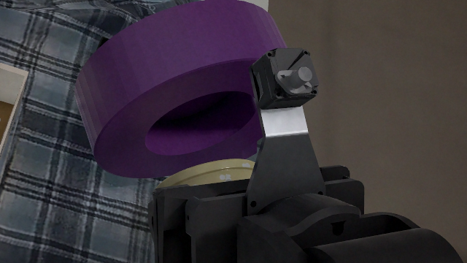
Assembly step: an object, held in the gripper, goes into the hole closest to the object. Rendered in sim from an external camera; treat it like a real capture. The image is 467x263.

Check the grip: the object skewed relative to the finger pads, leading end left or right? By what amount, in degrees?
Can't tell exactly from this view: probably between 33° left and 50° right. A closer look or another angle would help.
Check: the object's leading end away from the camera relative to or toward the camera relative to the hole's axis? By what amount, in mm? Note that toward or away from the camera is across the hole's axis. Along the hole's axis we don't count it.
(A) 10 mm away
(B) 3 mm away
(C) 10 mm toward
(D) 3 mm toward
A
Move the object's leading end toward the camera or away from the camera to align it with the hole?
toward
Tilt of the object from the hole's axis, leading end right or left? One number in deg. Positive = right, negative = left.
6
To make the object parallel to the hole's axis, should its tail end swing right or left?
right
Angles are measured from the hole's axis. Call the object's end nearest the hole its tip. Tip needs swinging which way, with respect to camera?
Away from the camera.
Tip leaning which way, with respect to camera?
Toward the camera.
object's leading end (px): (206, 180)
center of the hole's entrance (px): (201, 124)
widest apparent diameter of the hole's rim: 119 px
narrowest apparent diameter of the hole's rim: 50 px
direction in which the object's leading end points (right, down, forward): [-0.26, -0.90, 0.36]
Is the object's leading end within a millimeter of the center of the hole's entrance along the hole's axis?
no
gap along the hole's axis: 34 mm
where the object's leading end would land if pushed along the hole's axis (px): (189, 136)
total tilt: 7°
